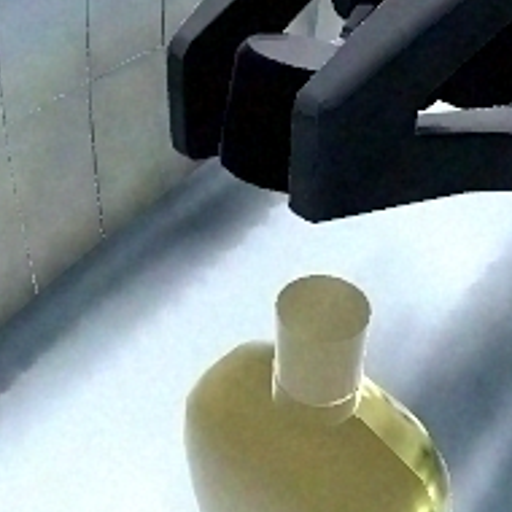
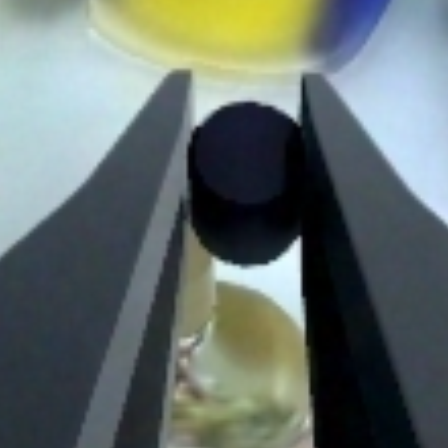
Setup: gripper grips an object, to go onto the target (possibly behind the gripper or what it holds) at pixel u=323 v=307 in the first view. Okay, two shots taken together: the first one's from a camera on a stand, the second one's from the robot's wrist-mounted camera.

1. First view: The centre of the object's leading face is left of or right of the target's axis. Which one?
left
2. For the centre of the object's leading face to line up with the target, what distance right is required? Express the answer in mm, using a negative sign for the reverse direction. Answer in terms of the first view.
6.3
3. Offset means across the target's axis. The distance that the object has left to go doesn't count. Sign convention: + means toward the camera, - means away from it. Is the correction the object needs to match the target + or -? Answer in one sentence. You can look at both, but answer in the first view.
The correction is +.
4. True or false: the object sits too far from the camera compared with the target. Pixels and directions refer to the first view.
True
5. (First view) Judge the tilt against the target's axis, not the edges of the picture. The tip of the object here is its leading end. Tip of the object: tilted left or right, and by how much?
Left by 6°
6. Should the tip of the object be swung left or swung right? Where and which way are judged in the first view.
It should be swung right.
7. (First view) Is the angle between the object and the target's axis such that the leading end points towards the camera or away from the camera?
towards
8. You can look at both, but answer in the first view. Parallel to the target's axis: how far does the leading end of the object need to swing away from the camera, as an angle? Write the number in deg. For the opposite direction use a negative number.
9
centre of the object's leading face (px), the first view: (281, 166)
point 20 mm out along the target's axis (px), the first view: (339, 165)
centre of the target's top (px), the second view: (174, 248)
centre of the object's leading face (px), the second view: (247, 208)
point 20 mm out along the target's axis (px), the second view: (171, 148)
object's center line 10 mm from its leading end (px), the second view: (248, 167)
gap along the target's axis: 13.4 mm
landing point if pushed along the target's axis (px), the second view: (245, 274)
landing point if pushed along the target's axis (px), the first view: (275, 255)
